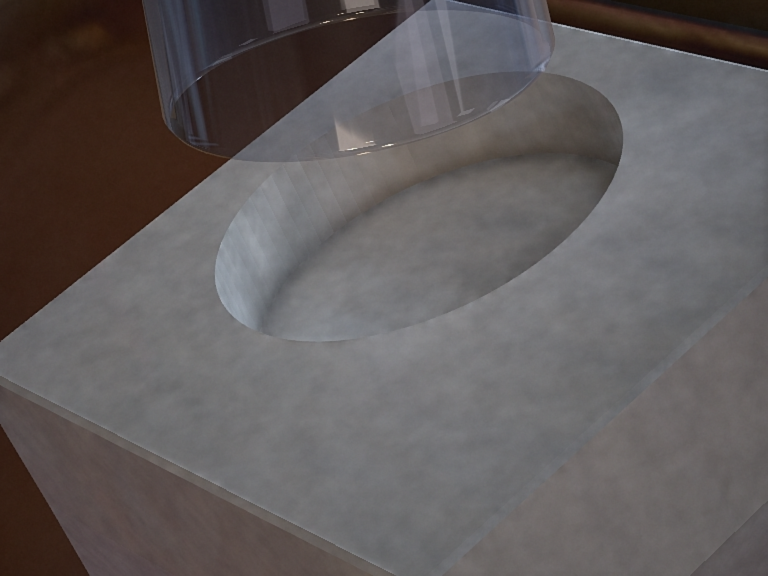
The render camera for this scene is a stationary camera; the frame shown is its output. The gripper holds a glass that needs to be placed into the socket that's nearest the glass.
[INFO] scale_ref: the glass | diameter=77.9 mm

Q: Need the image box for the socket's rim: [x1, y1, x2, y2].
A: [215, 71, 623, 341]

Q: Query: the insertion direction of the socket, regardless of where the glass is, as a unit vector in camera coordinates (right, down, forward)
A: [0.37, 0.77, 0.52]

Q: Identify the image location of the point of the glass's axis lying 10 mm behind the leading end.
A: [349, 34]

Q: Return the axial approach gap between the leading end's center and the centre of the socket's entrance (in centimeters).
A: 1.12

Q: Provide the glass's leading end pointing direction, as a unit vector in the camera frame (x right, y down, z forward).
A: [0.18, 0.89, 0.42]

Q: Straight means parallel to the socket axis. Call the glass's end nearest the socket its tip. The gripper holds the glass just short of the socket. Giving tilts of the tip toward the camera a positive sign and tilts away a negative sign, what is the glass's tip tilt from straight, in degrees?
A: +6°

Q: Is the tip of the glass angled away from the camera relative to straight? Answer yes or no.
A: no

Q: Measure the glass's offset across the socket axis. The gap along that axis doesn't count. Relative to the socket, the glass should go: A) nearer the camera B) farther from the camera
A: A

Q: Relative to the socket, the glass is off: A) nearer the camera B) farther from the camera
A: B

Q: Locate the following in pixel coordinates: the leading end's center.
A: [359, 81]

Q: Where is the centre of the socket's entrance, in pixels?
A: [415, 199]

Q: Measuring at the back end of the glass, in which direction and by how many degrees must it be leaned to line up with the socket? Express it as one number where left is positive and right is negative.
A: +13°

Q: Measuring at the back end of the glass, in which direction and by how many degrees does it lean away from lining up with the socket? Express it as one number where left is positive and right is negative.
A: -13°

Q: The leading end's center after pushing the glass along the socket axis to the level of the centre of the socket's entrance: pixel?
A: [380, 127]
